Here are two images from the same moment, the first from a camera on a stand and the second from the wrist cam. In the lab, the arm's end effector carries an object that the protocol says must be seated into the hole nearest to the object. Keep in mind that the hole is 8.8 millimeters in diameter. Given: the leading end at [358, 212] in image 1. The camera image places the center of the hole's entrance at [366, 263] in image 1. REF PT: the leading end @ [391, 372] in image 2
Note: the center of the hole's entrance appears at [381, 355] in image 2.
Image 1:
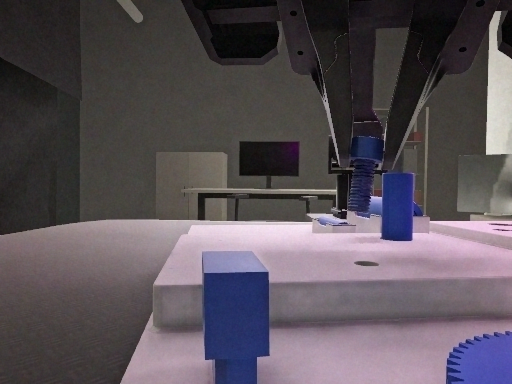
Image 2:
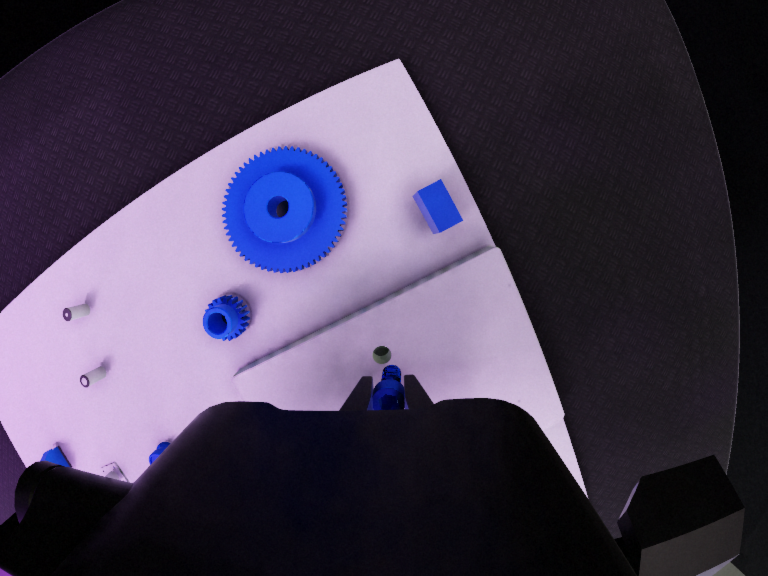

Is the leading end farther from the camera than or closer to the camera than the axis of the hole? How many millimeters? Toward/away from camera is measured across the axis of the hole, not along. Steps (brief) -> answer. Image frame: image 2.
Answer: Image 2: leading end at [391, 372], hole at [381, 355]
Image 1: leading end at [358, 212], hole at [366, 263]
Let g be the gap along the axis, d the offset away from image 2's camera, and s the offset to the right in image 2
s ≈ 3.0 mm
In image 2 it looks 8.5 mm out along the axis: 0.28 g + 0.96 d - 0.03 s = 8.5
In image 1 it looks 19.2 mm out along the axis: 0.98 g + 0.2 d - 0.03 s = 19.2
Solving: g = 19.0 mm, d = 3.4 mm
Answer: 3.4 mm farther
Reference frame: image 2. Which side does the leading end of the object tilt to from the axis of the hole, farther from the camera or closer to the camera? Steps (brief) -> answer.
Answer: If it were straight, the object would be seen about 19° from end-on
It's seen about 25° from end-on
Its tail end leans 25 - 19 = 6° farther from the camera, so its leading end points closer to the camera
Answer: Closer
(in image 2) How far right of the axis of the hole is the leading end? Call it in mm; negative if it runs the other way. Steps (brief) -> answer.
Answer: Leading end at [391, 372], hole at [381, 355]
Gap along the axis ≈ 19.0 mm
Pushed straight in, it lands at [389, 360]
Its miss has a component of 6.2 px right
Scale that way ≈ 2.06 px/mm
Offset = 6.2 / 2.06 = 3.0 mm
Answer: 3.0
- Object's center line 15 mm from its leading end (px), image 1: [364, 173]
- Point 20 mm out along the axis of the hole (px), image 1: [367, 210]
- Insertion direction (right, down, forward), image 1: [-0.01, 1.00, 0.02]
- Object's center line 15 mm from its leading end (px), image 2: [389, 388]
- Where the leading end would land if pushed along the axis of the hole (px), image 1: [357, 261]
